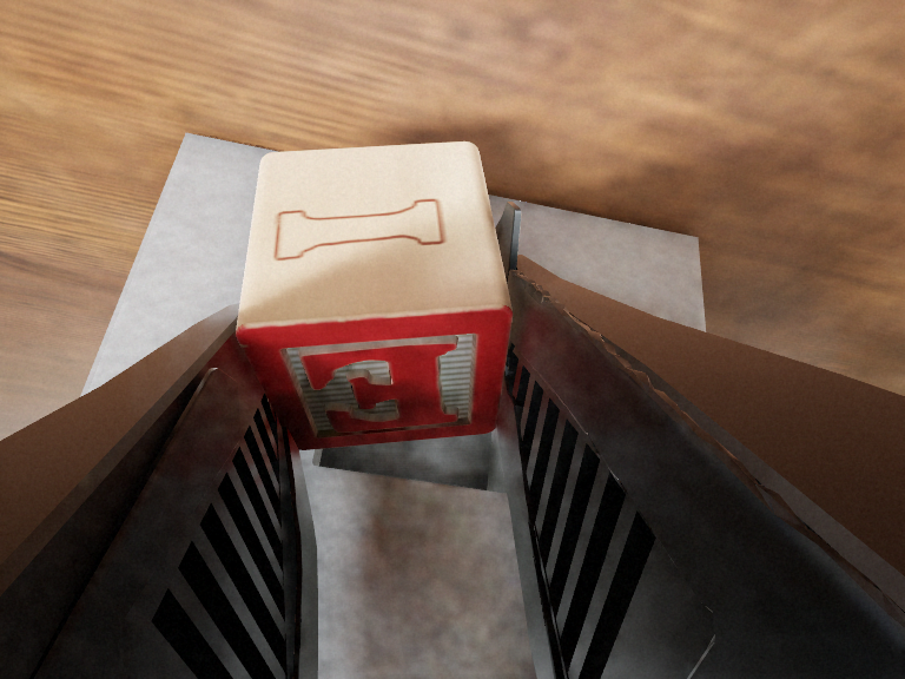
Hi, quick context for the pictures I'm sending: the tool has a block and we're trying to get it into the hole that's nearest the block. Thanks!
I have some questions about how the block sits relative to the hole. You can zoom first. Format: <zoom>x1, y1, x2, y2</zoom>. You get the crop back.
<zoom>190, 130, 690, 630</zoom>
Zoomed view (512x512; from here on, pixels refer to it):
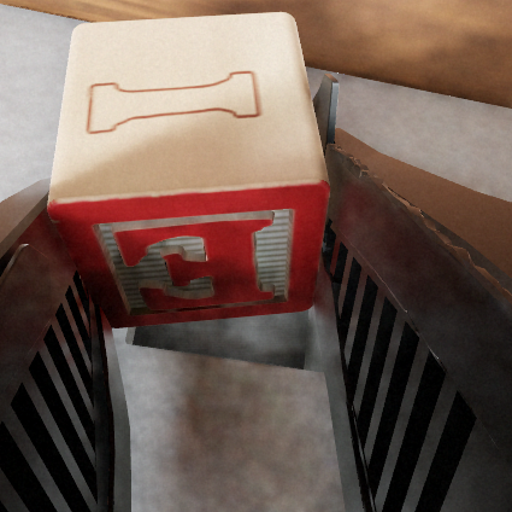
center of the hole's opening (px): (240, 263)
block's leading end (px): (206, 235)
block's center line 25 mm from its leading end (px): (190, 122)
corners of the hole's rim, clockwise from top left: (162, 163), (337, 195), (326, 373), (124, 343)
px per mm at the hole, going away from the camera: 5.6
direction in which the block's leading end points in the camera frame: [-0.01, 0.59, 0.81]
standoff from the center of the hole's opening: 6 mm
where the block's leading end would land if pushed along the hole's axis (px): (203, 249)
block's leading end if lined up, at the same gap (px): (245, 250)

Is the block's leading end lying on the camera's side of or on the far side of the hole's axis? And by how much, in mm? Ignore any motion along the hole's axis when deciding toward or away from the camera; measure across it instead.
0 mm

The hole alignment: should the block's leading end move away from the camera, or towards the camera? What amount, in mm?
0 mm

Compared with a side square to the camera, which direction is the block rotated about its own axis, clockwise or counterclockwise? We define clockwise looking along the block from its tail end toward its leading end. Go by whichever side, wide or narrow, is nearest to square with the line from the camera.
clockwise

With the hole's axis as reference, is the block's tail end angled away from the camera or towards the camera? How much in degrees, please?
away, 9.6°

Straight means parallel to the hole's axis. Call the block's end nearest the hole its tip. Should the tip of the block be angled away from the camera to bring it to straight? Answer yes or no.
yes

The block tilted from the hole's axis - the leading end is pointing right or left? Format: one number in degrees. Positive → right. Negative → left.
+12.2

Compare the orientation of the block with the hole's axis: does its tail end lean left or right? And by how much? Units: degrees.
left, 12.2°

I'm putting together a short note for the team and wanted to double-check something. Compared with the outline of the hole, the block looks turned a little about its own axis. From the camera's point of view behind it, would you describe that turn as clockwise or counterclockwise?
Counterclockwise
